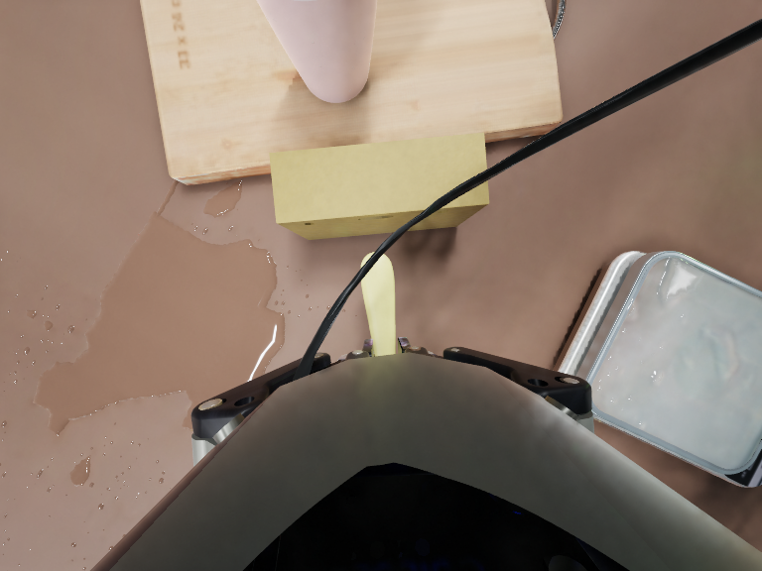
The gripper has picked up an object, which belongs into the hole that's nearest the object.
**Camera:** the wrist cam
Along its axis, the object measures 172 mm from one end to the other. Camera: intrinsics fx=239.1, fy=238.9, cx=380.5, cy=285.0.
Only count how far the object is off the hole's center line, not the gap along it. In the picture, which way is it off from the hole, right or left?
left
